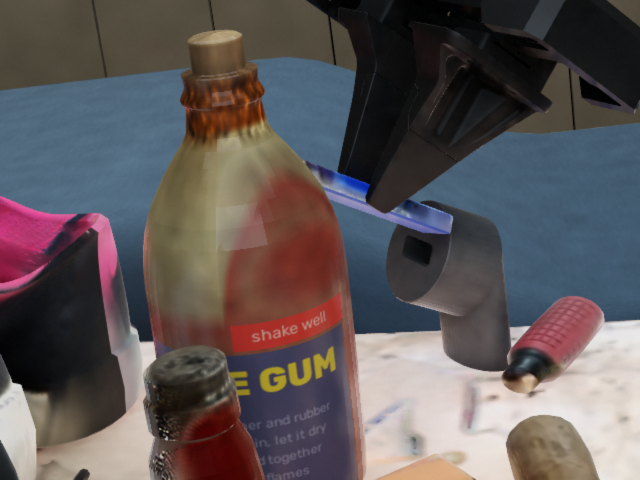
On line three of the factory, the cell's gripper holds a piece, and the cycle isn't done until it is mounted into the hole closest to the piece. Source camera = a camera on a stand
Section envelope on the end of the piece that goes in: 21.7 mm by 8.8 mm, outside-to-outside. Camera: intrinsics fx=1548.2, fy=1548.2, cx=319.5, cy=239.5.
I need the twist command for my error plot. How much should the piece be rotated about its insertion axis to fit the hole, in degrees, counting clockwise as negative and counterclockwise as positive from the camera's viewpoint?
-11.0°

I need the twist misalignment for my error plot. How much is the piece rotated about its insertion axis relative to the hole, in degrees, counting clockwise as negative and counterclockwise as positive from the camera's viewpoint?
11.0°

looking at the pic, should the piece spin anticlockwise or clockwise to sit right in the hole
clockwise

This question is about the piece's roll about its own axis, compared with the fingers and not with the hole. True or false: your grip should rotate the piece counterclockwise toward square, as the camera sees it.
False

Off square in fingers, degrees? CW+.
-10.8°

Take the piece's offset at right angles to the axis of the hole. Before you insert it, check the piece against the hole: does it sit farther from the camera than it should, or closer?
Closer

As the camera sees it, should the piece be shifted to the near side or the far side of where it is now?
the far side

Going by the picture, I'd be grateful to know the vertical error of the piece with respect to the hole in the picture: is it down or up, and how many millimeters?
Up, 13.4 mm

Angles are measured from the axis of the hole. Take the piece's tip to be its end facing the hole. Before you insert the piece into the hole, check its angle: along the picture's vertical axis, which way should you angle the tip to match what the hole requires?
Up

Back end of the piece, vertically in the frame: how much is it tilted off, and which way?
2.5°, up
